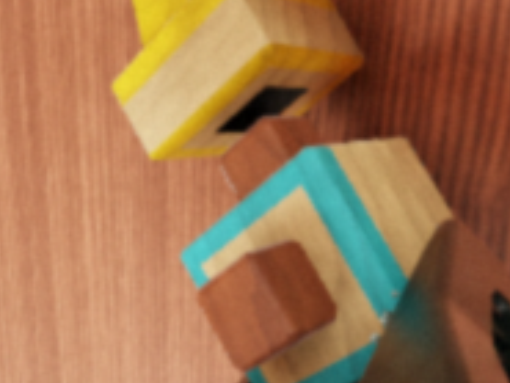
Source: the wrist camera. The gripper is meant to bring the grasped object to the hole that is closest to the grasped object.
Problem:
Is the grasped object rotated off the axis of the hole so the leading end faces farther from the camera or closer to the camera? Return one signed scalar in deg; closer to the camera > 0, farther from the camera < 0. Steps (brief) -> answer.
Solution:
If it were straight, the grasped object would be seen about 73° from end-on
It's seen about 72° from end-on
Its tail end leans 73 - 72 = 1° closer to the camera, so its leading end points farther from the camera
Answer: -1
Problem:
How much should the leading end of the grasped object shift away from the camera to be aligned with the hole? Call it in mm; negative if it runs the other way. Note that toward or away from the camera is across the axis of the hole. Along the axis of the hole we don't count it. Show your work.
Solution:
Leading end at (260, 135), hole at (262, 111)
Gap along the axis ≈ 5.9 mm
Pushed straight in, it lands at (244, 105)
Its miss has a component of 14.4 px closer to the camera
Scale that way ≈ 2.01 px/mm
Offset = 14.4 / 2.01 = 7.2 mm
Answer: 7.2
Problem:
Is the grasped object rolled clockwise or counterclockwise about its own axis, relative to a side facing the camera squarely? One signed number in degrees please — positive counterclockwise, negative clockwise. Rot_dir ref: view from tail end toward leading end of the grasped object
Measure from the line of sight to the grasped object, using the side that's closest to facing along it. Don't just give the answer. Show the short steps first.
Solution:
Across its leading end, its midline runs from (235, 157) to (287, 110)
Square to the camera, that would run from (226, 155) to (295, 114)
So it's rolled about 33° counterclockwise
Answer: 33
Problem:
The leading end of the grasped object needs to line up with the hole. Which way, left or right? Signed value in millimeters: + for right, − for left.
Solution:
2.3
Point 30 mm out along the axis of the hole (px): (343, 257)
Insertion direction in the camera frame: [-0.48, -0.88, 0.06]
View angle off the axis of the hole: 71°
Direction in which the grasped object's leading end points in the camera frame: [-0.50, -0.86, 0.07]
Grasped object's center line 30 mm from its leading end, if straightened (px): (346, 291)
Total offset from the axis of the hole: 7.5 mm
